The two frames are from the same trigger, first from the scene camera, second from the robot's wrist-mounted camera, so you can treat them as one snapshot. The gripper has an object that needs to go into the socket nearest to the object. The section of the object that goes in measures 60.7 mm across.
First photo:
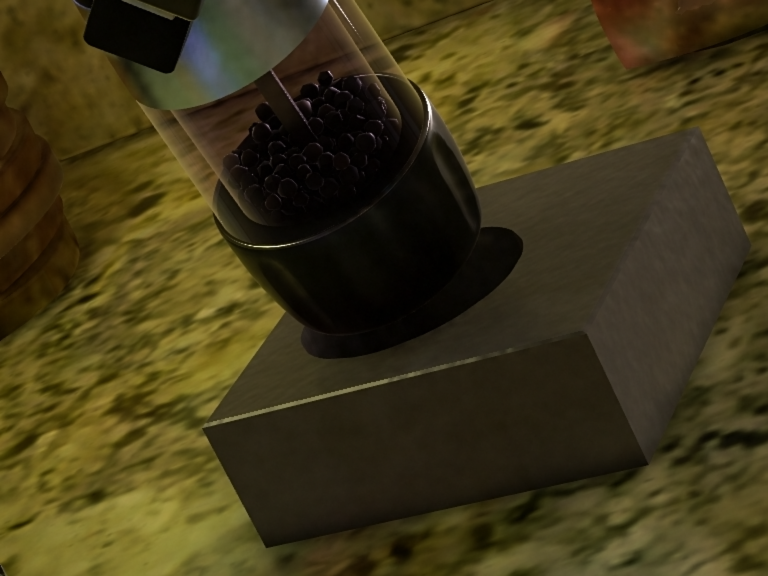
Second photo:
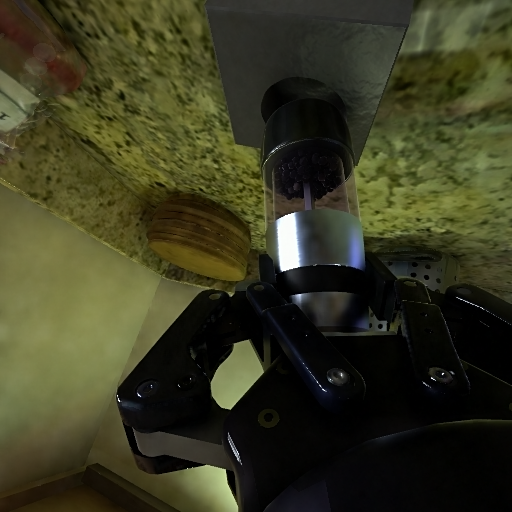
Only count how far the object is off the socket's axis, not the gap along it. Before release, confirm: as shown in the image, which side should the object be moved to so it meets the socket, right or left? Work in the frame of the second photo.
Left
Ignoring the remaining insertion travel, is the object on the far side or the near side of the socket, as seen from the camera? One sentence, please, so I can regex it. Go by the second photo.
It is on the near side.
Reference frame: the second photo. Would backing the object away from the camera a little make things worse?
No
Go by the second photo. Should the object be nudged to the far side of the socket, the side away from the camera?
Yes
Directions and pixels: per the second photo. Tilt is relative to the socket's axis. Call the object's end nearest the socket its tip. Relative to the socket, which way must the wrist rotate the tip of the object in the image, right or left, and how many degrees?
Right, 16 degrees
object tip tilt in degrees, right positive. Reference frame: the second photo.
-16
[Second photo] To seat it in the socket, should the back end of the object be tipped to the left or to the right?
left
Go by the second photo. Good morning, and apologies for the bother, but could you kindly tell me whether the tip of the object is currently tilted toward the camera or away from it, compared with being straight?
Away
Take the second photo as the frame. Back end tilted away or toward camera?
toward
